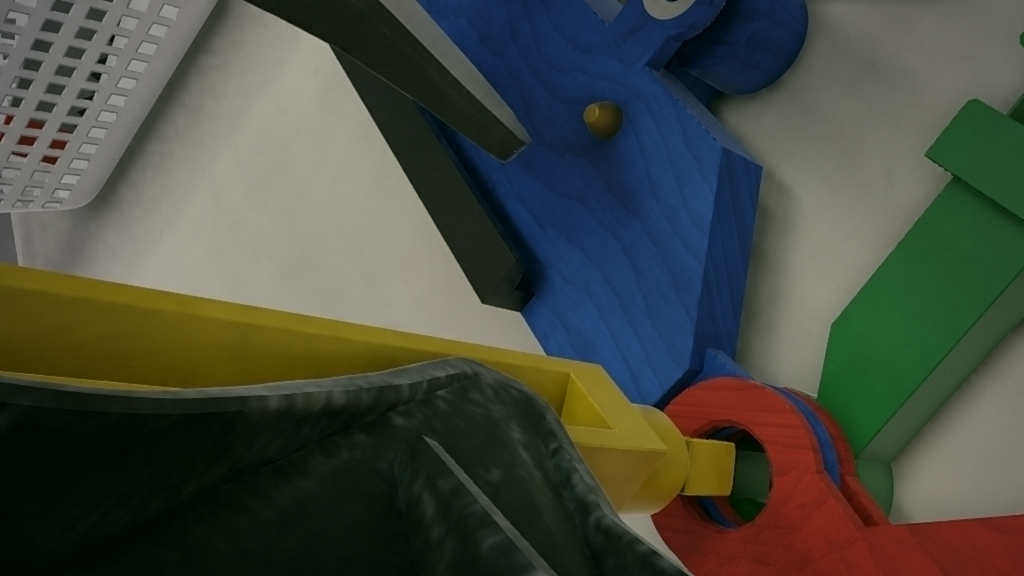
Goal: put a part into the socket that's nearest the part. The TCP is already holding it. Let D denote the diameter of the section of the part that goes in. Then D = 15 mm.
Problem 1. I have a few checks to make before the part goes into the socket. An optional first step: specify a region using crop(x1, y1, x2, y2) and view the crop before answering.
crop(520, 316, 780, 576)
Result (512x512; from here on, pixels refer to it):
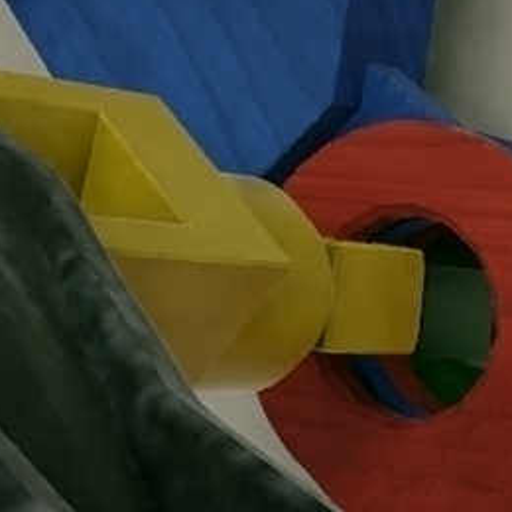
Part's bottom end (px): (364, 291)
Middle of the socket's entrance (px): (398, 315)
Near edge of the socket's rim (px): (494, 323)
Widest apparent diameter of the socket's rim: 214 px
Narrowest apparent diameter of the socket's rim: 182 px
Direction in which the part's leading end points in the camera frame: [0.70, 0.16, 0.70]
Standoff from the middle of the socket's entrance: 3 mm
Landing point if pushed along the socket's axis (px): (382, 293)
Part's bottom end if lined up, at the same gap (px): (380, 314)
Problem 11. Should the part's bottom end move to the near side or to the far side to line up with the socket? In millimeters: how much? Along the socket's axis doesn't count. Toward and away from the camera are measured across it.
Near side, 2 mm
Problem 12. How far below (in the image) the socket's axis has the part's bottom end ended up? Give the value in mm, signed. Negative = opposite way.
-2
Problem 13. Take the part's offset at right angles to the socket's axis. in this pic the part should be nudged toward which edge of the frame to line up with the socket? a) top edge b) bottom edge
b
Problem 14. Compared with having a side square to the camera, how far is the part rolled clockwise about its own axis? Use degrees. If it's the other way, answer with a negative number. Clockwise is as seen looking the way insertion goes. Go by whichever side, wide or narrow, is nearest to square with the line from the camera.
5
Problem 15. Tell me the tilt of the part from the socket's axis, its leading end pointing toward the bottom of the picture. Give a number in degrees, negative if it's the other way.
-1
